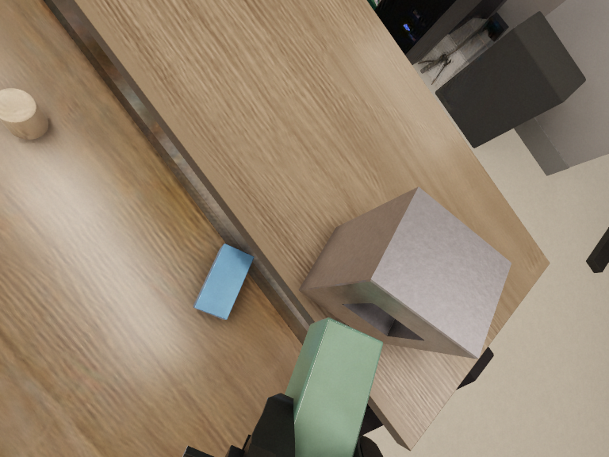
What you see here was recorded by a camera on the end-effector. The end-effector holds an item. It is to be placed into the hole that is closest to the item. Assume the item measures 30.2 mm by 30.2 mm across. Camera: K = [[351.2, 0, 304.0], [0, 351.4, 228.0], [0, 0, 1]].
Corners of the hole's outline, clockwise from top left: [341, 303], [373, 302], [425, 341], [387, 336]
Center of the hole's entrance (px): [380, 321]
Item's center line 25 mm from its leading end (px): [329, 381]

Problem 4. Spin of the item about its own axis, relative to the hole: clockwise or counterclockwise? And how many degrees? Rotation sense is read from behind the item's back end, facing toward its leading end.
8 deg counterclockwise

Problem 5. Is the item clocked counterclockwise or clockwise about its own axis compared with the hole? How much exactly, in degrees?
8 deg counterclockwise

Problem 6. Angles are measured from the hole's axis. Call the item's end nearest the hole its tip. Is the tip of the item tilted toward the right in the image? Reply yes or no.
no

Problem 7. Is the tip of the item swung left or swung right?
It's swung left.
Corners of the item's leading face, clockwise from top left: [310, 322], [328, 316], [384, 341], [359, 344]
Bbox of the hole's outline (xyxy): [341, 302, 425, 341]
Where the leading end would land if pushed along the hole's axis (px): [356, 309]
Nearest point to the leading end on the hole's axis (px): [369, 344]
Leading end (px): [345, 331]
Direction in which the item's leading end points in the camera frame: [0.35, -0.83, 0.43]
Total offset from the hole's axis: 13.5 mm
